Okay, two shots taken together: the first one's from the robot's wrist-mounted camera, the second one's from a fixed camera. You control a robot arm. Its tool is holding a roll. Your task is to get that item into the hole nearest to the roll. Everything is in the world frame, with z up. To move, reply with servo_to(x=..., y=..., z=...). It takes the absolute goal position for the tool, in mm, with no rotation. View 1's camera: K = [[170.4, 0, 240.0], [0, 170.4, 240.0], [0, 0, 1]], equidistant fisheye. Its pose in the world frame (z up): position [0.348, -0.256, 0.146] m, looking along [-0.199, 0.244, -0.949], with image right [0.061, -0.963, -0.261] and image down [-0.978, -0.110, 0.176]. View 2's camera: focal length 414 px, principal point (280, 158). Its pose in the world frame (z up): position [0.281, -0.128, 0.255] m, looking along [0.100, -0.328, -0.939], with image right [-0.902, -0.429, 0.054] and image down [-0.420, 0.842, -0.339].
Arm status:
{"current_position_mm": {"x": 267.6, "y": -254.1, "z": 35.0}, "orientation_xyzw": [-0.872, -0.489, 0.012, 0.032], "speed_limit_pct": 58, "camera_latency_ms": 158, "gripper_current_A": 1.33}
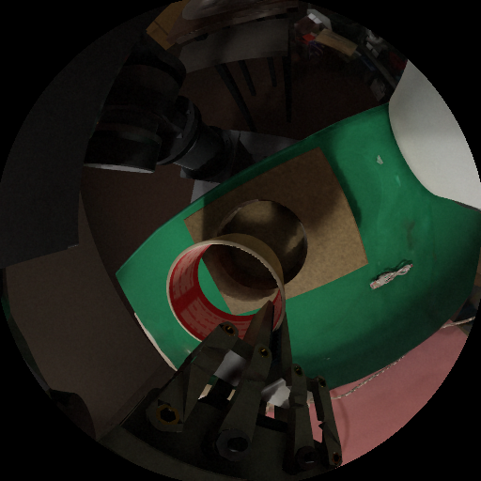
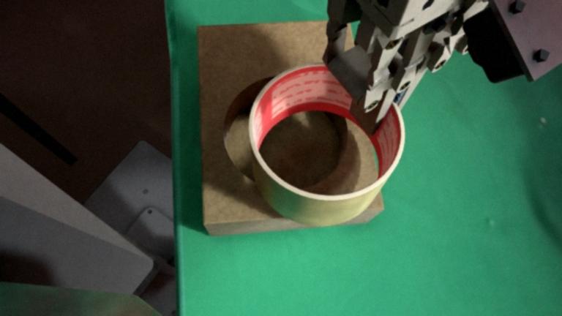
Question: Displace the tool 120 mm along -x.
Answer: servo_to(x=147.6, y=-254.1, z=35.0)
